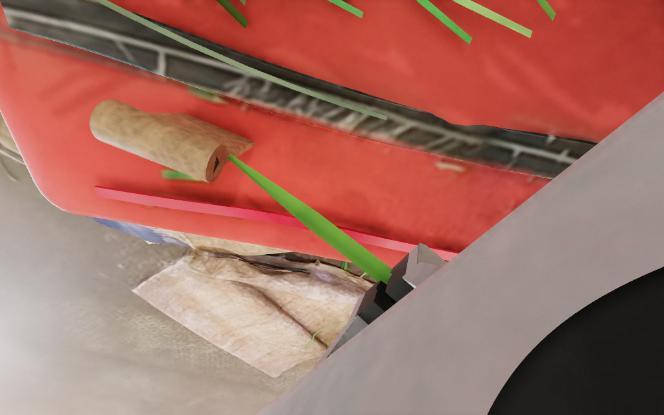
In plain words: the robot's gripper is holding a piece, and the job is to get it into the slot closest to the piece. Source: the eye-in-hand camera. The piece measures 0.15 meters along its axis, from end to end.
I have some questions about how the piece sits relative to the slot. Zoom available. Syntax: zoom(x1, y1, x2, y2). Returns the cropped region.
zoom(170, 90, 290, 210)
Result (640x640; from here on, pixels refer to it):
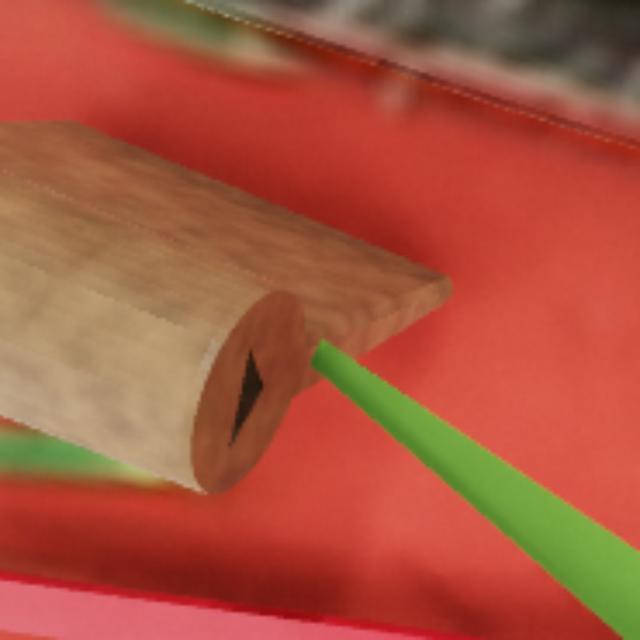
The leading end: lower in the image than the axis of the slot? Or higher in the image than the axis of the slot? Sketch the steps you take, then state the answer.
Leading end at (317, 351), slot at (251, 393)
Gap along the axis ≈ 3.5 mm
Pushed straight in, it lands at (267, 330)
Its miss has a component of 63.9 px toward the top of the picture
Scale that way ≈ 14.7 px/mm
Offset = 63.9 / 14.7 = 4.3 mm
Answer: Higher
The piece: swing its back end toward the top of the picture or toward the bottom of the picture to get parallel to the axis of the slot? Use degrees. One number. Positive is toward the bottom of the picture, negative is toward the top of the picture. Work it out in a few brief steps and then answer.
Leading end at (317, 351)
20 mm back along its center line: (553, 530)
If it were straight, that would be at (597, 465)
The difference has a component of 76.6 px toward the bottom of the picture
At about 14.49 px/mm, that's 76.6 / 14.49 = 5.3 mm
Its back end leans asin(5.3 / 20) = 15° that way, so its leading end points toward the top of the picture
Answer: -15
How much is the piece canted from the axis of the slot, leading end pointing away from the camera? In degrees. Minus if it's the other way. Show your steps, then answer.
If it were straight, the piece would be seen about 71° from end-on
It's seen about 64° from end-on
Its back end leans 71 - 64 = 7° nearer to the camera, so its leading end points further from the camera
Answer: 7
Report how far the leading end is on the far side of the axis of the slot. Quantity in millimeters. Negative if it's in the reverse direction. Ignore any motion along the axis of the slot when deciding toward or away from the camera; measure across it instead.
-1.5
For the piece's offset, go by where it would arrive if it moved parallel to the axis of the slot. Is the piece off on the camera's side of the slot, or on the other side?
the camera's side
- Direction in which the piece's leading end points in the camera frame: [-0.80, -0.61, -0.01]
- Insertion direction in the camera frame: [-0.92, -0.37, -0.14]
